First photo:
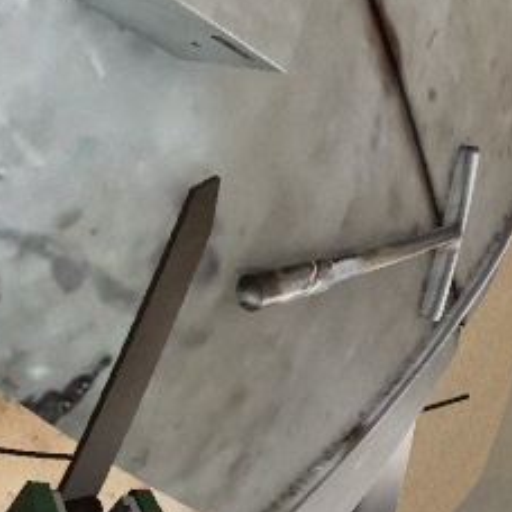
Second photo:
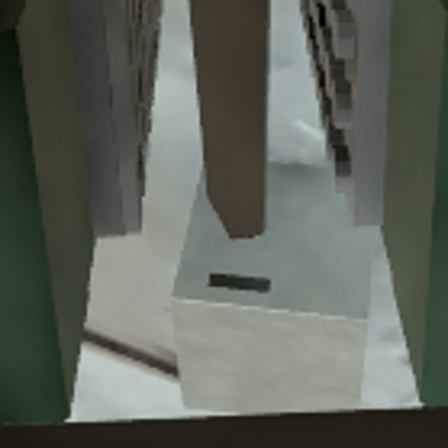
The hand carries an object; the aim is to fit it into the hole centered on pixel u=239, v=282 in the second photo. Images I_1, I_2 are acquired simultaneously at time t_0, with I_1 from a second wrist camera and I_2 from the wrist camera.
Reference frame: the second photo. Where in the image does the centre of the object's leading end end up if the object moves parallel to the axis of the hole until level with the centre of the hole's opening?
[240, 326]
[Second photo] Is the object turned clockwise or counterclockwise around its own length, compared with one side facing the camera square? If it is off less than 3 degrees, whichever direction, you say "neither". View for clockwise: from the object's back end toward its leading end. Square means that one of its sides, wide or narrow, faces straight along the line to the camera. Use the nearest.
Clockwise
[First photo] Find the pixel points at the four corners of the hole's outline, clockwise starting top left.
[209, 35], [220, 36], [256, 60], [245, 59]
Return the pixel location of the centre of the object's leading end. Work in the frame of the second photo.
[237, 238]
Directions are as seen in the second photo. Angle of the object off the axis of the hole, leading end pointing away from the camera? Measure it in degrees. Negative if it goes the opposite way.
-1
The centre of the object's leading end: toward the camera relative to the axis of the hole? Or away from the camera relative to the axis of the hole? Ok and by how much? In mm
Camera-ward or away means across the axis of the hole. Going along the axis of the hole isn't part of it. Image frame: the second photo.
Toward, 10.0 mm
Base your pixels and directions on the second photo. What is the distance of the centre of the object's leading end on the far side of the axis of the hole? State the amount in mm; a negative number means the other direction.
-10.0
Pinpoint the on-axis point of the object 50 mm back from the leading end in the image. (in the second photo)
[228, 14]
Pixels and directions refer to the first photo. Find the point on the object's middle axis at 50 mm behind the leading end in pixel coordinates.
[121, 400]
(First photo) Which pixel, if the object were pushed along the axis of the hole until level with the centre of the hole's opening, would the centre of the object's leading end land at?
[262, 47]
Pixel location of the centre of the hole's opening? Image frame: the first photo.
[233, 48]
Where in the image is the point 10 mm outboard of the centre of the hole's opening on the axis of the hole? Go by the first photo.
[217, 91]
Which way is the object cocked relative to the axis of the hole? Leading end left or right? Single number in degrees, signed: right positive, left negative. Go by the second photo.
0
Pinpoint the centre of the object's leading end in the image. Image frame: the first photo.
[215, 175]
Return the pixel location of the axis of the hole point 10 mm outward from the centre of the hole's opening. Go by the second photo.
[237, 251]
